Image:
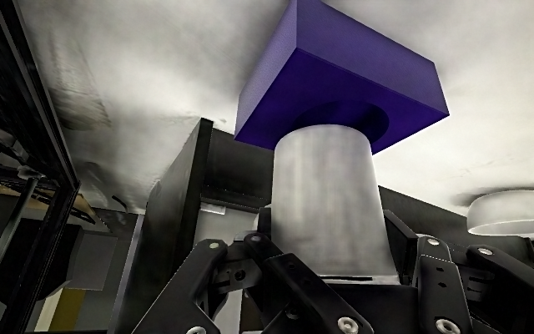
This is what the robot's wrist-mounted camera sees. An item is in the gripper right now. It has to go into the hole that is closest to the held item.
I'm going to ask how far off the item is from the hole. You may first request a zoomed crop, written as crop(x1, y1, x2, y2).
crop(214, 14, 534, 334)
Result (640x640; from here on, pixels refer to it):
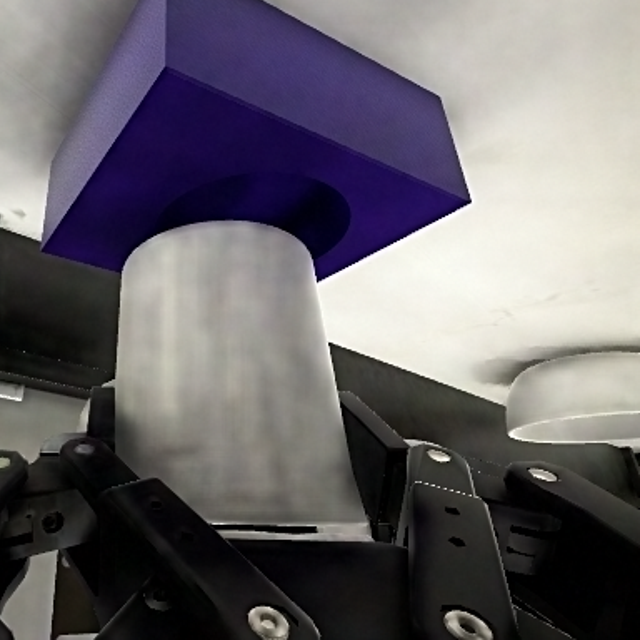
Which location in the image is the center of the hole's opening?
[247, 234]
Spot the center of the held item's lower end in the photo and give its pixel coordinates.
[213, 263]
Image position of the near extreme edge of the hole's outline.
[247, 173]
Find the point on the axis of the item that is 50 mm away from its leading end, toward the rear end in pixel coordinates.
[222, 408]
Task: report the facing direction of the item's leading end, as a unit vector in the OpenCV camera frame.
[0.03, -0.92, 0.38]
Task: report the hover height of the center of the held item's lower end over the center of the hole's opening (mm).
10.8 mm
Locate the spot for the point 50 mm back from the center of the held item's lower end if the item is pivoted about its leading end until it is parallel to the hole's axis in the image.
[218, 407]
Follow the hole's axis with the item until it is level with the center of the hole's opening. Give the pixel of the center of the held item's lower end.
[211, 237]
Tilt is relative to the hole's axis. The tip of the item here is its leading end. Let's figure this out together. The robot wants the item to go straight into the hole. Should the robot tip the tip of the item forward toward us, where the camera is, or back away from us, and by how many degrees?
Back away from us, 2 degrees.
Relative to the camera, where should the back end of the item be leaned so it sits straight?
Toward the camera
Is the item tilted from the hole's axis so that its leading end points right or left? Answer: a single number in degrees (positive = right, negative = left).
-1
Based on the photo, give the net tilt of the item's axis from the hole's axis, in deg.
2 deg
